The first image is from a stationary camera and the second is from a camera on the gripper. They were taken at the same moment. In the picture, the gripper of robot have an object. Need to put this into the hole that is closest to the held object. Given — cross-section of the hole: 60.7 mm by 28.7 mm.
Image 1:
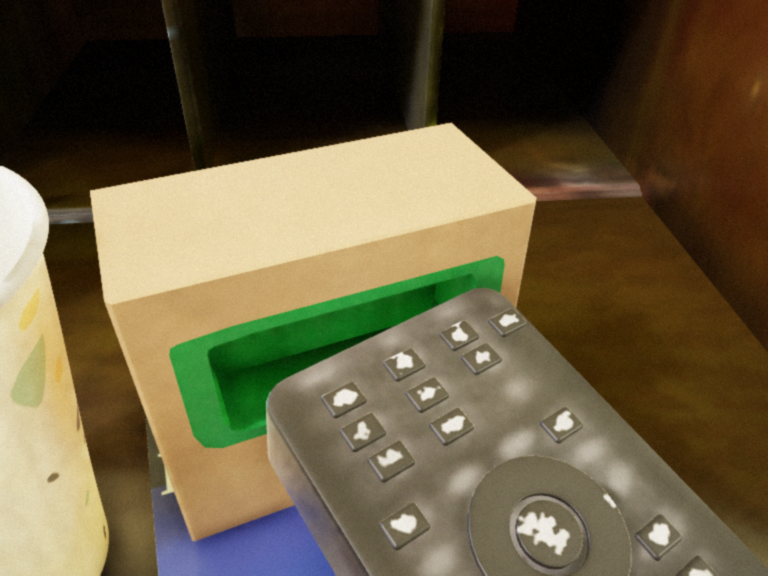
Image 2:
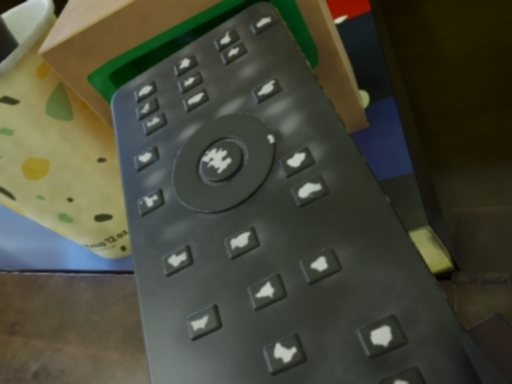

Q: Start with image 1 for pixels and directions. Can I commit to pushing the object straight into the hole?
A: Not yet. Swing the object's rear end 7 degrees to the left and 15 degrees toward the viewer, pivoting on its leading end. Move the object 4.0 mm to the left and 2.3 mm away from the viewer. Then slide it straight in.
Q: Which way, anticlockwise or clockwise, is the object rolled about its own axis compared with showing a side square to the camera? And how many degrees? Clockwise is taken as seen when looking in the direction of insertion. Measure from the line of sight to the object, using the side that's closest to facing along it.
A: 25 degrees clockwise
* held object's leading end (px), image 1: [377, 360]
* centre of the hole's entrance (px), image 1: [353, 354]
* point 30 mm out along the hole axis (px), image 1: [409, 459]
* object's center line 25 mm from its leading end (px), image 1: [448, 454]
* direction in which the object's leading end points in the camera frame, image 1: [-0.56, -0.67, 0.49]
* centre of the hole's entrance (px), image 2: [203, 70]
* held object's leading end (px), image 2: [203, 70]
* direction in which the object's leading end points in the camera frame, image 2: [-0.28, -0.77, 0.58]
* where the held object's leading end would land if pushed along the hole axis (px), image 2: [205, 59]
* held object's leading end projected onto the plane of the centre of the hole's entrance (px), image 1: [365, 339]
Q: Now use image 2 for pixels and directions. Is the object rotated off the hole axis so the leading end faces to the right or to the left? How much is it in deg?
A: 16 degrees left
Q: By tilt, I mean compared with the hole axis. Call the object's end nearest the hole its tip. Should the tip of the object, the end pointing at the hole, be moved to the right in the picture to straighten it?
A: Yes
